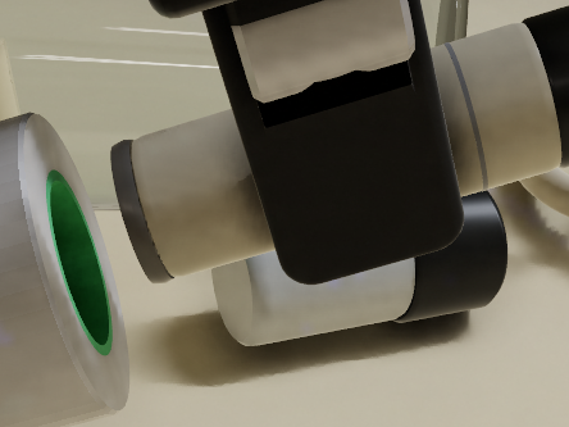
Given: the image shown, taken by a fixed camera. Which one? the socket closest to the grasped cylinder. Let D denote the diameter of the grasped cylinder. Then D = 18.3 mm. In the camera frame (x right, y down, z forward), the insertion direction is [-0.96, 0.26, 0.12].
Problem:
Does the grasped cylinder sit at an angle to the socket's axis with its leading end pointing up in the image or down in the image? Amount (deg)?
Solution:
down, 0.5°
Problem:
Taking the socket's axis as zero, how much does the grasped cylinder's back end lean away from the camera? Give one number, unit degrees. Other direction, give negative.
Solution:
-0.8
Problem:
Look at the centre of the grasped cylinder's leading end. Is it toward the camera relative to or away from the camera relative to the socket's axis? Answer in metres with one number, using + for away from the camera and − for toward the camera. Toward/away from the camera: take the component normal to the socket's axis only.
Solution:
-0.002
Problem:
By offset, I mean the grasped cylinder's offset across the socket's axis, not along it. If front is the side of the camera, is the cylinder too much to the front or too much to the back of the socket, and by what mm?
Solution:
Too much to the front, 2 mm.
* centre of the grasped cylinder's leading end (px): [133, 215]
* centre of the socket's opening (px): [80, 263]
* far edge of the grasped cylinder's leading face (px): [145, 212]
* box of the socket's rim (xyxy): [50, 180, 109, 345]
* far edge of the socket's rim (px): [96, 257]
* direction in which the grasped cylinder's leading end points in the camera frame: [-0.96, 0.26, 0.13]
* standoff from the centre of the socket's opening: 0.009 m
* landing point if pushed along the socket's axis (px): [68, 233]
